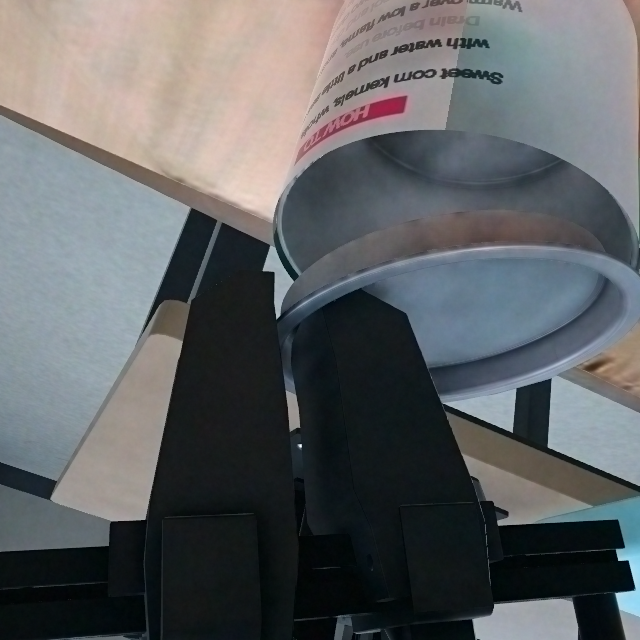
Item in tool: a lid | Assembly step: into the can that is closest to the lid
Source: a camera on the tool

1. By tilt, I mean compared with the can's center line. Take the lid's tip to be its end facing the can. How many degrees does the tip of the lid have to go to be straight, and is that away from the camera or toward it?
7°, away from the camera
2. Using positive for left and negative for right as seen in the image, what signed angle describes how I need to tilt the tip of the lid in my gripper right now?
-17°
